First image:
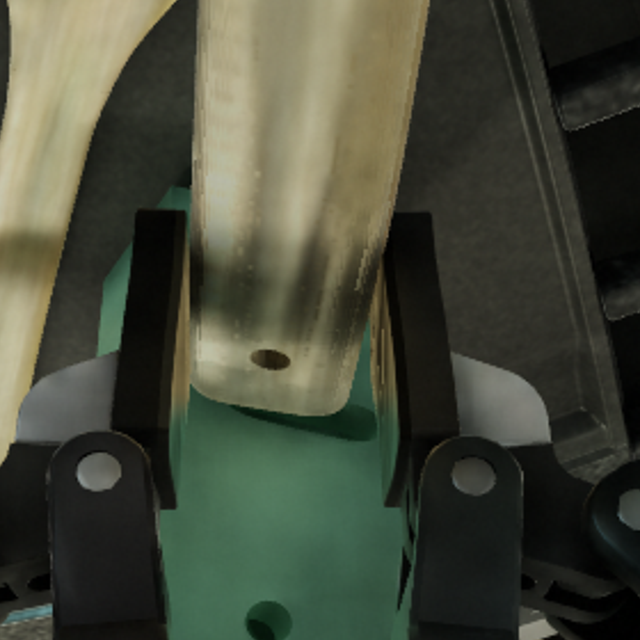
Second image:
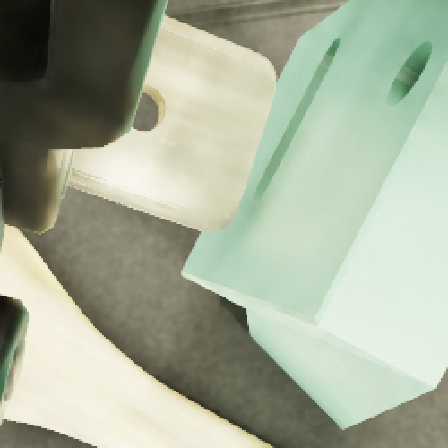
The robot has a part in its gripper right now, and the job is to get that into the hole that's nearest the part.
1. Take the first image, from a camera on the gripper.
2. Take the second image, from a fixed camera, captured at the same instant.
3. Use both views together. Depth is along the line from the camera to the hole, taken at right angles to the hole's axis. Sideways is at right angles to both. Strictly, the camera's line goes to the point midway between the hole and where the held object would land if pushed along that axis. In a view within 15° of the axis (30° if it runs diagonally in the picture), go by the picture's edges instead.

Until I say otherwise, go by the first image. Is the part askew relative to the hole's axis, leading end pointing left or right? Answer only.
right
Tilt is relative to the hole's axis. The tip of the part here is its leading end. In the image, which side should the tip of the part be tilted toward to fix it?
Left
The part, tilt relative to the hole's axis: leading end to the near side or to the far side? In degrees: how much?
far side, 8°
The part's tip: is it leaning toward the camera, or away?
away
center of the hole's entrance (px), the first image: (303, 411)
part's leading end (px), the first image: (267, 394)
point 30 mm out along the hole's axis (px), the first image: (352, 324)
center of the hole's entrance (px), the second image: (295, 121)
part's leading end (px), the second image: (252, 152)
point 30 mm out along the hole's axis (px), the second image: (117, 14)
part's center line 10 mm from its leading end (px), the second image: (191, 128)
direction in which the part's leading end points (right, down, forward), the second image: [0.91, 0.26, 0.32]
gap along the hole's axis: 3.9 mm
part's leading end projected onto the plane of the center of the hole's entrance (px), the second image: (274, 164)
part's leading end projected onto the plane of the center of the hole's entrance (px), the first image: (262, 404)
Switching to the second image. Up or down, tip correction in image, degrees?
Down 8°
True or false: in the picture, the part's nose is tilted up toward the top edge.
True
